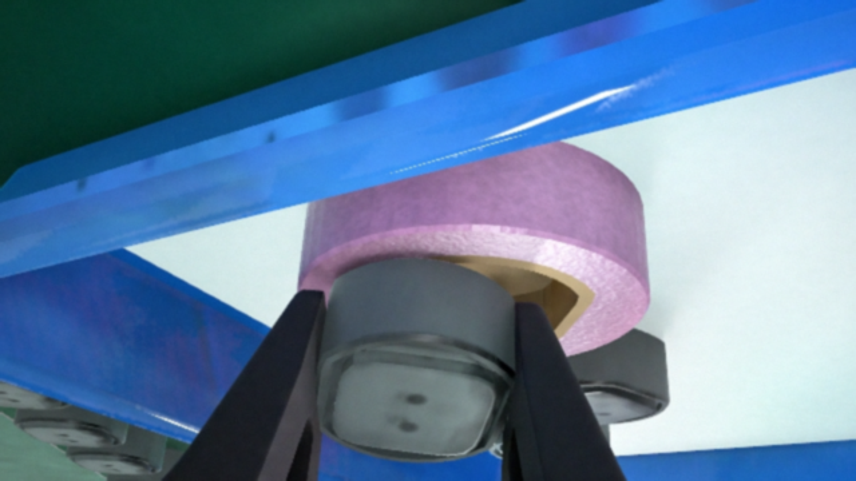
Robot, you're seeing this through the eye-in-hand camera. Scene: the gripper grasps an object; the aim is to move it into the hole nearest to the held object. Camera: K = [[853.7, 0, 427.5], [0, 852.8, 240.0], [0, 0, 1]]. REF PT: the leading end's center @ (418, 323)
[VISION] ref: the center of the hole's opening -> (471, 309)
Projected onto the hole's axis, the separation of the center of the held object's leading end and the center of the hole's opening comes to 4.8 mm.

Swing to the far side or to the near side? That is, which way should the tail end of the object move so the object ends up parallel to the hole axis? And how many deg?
far side, 17 degrees

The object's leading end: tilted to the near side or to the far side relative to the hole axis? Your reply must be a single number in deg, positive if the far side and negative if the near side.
17

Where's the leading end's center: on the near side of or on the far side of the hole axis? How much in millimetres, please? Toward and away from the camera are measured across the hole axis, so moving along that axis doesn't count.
near side, 6.2 mm

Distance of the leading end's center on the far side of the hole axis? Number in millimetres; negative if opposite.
-6.2
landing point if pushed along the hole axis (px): (420, 290)
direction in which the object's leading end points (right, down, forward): [0.05, -0.72, 0.69]

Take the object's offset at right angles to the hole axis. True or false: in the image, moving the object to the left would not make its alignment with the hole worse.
False

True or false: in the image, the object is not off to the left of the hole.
False
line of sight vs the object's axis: 52 degrees
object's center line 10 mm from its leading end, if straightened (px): (414, 397)
